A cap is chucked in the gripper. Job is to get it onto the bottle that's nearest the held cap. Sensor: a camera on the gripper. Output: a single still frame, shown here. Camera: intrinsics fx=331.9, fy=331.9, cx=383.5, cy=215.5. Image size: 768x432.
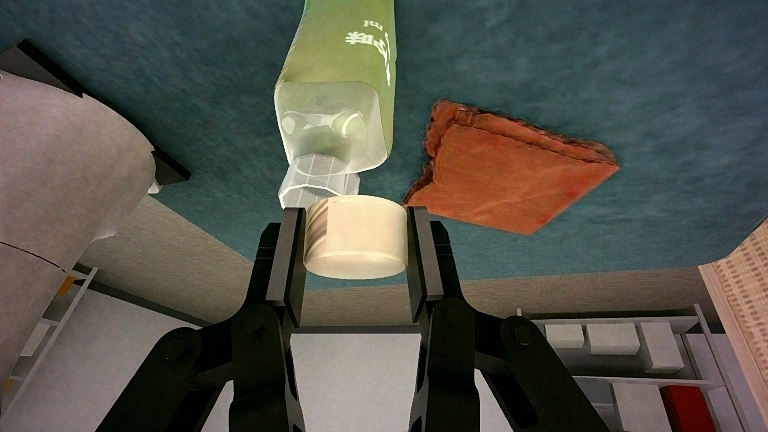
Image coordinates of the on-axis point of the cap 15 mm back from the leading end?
[356, 255]
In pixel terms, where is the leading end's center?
[357, 217]
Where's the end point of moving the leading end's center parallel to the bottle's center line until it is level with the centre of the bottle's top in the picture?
[360, 196]
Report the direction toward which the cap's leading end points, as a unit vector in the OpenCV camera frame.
[-0.01, -0.92, 0.40]
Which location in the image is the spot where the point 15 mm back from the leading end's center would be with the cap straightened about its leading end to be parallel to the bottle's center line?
[351, 252]
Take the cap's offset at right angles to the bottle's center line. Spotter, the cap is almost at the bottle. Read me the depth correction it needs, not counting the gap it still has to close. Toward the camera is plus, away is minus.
-15.2 mm
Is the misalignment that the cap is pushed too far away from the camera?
No
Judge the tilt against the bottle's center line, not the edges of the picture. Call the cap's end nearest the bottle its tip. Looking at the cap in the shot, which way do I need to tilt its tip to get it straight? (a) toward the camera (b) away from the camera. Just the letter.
b
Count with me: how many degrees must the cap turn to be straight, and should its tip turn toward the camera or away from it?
8 degrees, away from the camera.
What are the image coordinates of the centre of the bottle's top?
[317, 207]
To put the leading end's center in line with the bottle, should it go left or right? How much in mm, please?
16.4 mm left
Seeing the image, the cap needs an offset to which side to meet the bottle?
The left
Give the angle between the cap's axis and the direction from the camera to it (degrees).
67
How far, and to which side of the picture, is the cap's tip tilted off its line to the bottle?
8° to the left
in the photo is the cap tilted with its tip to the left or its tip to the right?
left
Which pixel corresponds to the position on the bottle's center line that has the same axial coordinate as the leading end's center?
[312, 227]
